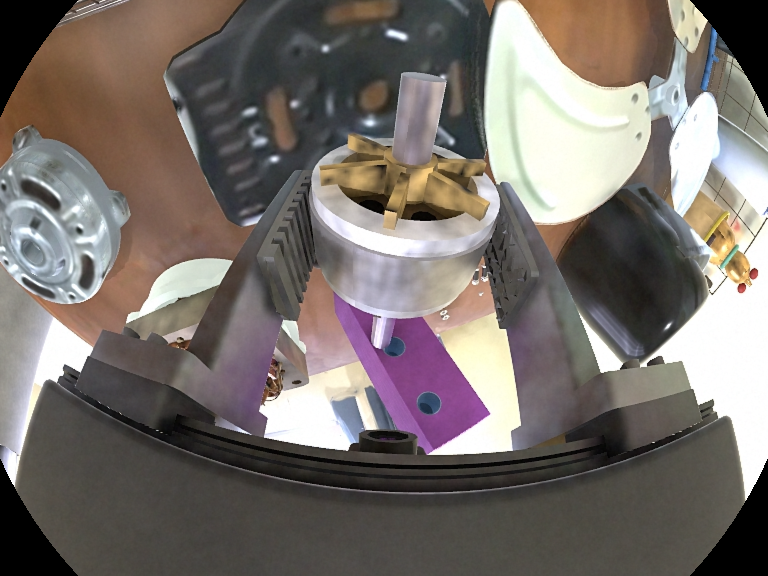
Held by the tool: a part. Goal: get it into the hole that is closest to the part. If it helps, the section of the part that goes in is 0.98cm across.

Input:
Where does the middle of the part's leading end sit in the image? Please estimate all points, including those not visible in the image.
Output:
(380, 339)
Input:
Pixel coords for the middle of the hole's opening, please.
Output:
(393, 346)
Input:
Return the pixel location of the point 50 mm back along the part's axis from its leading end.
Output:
(391, 278)
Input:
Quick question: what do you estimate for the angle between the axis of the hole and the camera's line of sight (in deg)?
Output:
30.3°
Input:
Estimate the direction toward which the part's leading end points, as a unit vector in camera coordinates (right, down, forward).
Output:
[-0.09, 0.60, 0.79]
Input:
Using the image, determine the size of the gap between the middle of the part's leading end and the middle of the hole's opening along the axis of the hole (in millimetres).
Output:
9.2 mm
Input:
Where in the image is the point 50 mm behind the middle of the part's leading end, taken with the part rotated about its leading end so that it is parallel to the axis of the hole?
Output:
(391, 271)
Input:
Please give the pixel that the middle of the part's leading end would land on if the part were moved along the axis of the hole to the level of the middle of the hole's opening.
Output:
(379, 348)
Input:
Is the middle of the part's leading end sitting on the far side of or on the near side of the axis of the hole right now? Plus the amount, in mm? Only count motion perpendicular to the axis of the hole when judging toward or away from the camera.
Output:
Near side, 2.9 mm
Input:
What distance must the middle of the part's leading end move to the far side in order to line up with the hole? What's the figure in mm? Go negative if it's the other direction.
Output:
2.9
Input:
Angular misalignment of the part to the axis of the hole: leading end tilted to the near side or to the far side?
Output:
Far side
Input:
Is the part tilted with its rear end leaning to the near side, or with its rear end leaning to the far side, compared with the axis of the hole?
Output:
Near side
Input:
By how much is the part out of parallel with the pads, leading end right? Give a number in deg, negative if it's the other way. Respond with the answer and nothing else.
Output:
-4.2
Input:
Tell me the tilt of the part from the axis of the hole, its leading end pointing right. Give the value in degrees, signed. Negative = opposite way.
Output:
-0.6
